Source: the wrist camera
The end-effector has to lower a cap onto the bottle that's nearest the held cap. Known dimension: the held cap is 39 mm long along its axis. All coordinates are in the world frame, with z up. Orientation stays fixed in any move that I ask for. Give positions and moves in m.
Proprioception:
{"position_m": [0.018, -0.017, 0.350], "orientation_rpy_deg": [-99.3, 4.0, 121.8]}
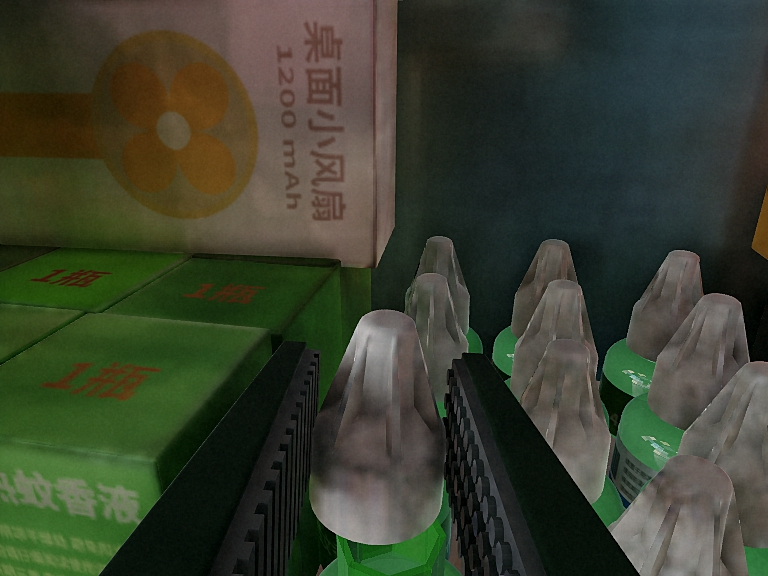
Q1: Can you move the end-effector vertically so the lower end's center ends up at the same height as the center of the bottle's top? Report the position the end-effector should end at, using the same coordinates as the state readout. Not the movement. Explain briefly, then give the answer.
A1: Now at [0.018, -0.017, 0.350]
Move by [0.000, 0.000, -0.005]
x: 0.018 + 0.000 = 0.018
y: -0.017 + 0.000 = -0.017
z: 0.350 - 0.005 = 0.345
=> [0.018, -0.017, 0.345]
